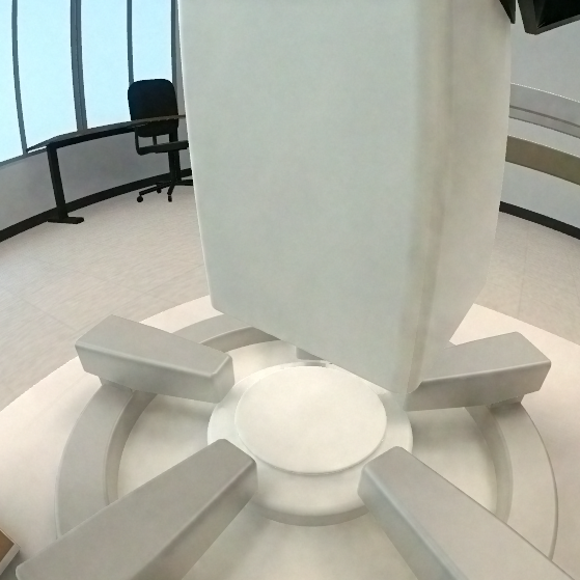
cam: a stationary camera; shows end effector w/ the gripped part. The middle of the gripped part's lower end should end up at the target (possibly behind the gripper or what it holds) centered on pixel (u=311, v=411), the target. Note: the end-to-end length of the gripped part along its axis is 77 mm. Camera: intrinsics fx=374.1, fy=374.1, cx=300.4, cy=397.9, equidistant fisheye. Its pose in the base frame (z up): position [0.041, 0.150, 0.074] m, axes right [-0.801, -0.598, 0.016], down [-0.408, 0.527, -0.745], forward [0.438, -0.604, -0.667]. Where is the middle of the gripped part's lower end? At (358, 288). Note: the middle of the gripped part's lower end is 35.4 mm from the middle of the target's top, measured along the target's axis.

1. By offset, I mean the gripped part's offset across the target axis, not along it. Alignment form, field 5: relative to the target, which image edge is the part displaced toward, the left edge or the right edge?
Right edge
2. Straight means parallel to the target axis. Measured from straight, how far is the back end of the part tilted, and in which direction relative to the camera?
8°, toward the camera
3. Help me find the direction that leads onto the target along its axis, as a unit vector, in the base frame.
[0.00, 0.00, -1.00]
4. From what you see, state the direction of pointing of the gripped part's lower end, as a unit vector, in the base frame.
[0.02, -0.15, -0.99]
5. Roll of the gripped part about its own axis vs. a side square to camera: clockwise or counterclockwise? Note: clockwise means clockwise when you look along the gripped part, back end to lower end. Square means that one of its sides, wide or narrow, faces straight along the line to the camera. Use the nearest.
clockwise
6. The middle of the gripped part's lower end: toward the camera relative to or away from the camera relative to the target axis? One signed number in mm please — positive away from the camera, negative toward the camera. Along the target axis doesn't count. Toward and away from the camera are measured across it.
-7.7
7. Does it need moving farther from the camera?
Yes.
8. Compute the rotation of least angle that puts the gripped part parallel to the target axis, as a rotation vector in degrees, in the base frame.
[8, 1, 0]
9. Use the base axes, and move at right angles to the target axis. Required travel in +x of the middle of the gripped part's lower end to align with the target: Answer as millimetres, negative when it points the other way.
10.0
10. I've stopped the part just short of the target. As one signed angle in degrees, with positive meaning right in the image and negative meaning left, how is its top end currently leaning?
-3°
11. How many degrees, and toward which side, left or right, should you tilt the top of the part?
3 degrees, right
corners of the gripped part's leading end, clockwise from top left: (205, 307), (329, 229), (488, 281), (408, 403)
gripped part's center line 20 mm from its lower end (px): (361, 167)
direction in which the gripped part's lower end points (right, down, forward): [0.06, 0.65, 0.75]
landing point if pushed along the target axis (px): (340, 437)
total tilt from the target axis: 8 degrees
